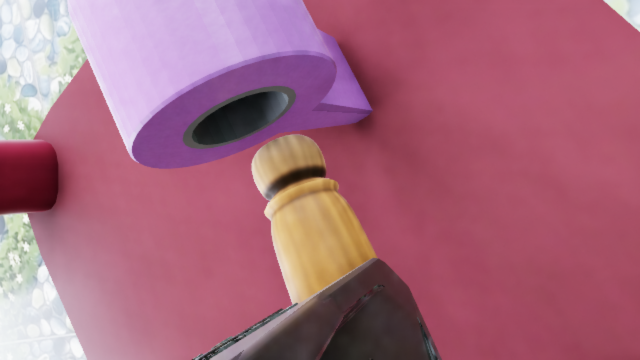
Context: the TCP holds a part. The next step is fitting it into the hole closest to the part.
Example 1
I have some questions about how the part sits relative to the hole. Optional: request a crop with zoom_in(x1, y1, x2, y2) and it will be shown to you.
zoom_in(80, 0, 410, 330)
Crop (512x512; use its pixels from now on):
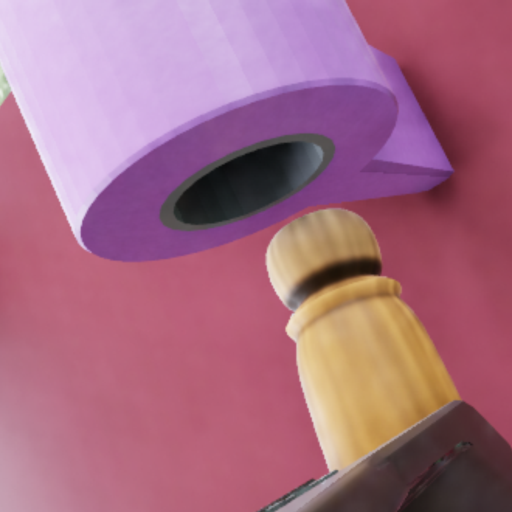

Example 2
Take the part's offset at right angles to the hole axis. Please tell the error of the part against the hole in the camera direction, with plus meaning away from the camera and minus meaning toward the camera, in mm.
+10 mm

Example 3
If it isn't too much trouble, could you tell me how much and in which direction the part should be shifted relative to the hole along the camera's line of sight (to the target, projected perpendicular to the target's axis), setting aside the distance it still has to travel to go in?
10 mm toward the camera

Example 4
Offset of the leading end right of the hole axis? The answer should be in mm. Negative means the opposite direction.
5

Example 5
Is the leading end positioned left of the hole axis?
no

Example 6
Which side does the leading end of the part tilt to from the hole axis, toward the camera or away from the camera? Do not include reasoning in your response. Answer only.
away

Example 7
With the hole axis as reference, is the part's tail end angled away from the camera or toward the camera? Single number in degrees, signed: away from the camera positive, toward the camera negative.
-14.1

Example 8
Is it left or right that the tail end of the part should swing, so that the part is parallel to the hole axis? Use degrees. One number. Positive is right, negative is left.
3.7

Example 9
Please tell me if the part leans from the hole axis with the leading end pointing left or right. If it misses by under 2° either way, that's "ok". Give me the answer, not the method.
right
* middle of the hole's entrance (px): (251, 185)
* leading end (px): (313, 234)
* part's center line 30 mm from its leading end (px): (382, 402)
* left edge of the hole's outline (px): (177, 220)
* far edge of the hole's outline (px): (263, 207)
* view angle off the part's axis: 62.6°
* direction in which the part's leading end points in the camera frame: [-0.38, -0.85, 0.36]
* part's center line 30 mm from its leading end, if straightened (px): (393, 399)
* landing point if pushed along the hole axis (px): (292, 191)
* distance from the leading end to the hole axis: 12 mm
